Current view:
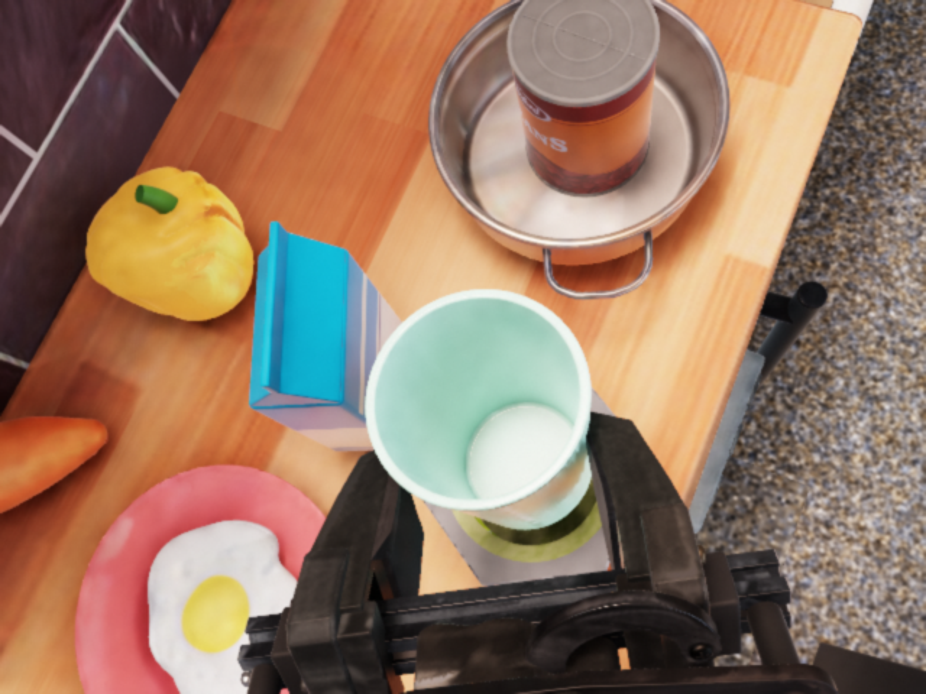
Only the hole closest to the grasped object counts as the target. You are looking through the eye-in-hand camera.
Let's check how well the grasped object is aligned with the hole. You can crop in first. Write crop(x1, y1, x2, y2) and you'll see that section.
crop(330, 360, 610, 640)
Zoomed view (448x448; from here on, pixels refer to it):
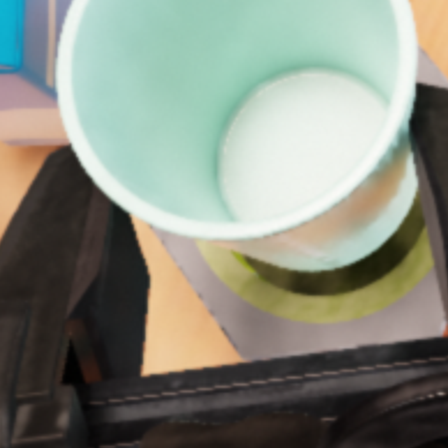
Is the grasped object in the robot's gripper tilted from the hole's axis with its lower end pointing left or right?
right
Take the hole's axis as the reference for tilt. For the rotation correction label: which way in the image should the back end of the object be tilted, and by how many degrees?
Right, 4°
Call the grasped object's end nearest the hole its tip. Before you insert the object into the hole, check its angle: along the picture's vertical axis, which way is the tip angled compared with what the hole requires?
Down
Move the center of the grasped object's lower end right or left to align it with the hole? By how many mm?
0.4 mm left
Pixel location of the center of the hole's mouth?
(318, 180)
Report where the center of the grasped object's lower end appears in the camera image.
(313, 164)
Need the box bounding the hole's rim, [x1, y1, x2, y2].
[207, 70, 432, 295]
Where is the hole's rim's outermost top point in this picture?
(316, 69)
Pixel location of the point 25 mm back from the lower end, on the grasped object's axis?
(287, 130)
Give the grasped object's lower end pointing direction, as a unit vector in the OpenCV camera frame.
[0.23, 0.34, 0.91]
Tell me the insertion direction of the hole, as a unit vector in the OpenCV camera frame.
[0.16, 0.28, 0.95]
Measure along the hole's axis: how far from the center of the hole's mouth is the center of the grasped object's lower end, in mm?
Hard to tell from nearly end-on: probably 10 to 36 mm. A side view would settle it.
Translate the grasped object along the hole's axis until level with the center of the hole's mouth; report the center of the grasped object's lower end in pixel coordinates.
(321, 176)
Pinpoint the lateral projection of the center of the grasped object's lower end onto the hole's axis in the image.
(310, 168)
